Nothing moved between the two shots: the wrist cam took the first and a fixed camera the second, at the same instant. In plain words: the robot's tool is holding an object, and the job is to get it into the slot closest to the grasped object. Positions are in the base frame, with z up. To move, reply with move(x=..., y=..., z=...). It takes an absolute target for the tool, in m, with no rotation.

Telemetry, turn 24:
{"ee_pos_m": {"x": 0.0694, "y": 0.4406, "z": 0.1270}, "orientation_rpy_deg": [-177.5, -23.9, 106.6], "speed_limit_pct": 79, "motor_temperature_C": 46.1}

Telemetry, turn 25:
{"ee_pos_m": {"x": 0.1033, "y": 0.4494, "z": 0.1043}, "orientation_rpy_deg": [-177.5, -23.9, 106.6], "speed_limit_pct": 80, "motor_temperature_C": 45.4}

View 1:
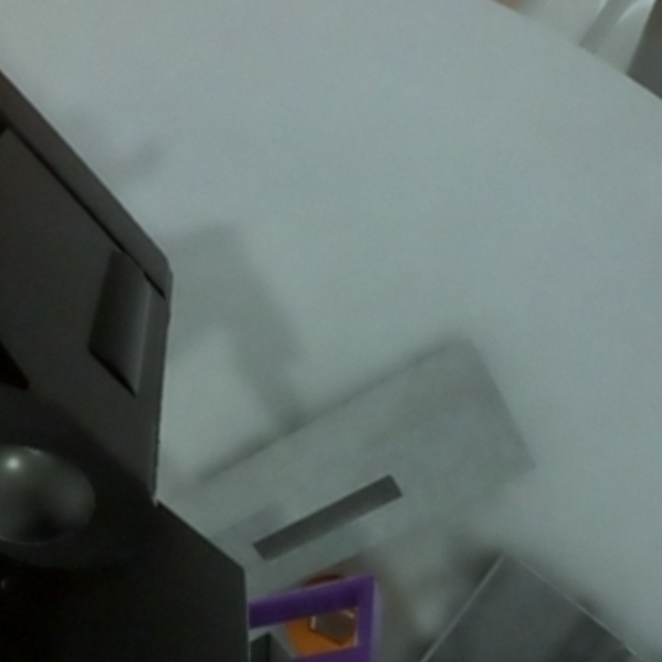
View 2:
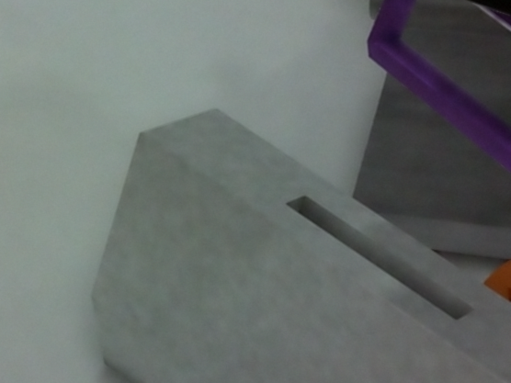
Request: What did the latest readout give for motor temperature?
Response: 45.4 C
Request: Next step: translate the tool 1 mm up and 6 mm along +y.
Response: move(x=0.1033, y=0.4554, z=0.1053)
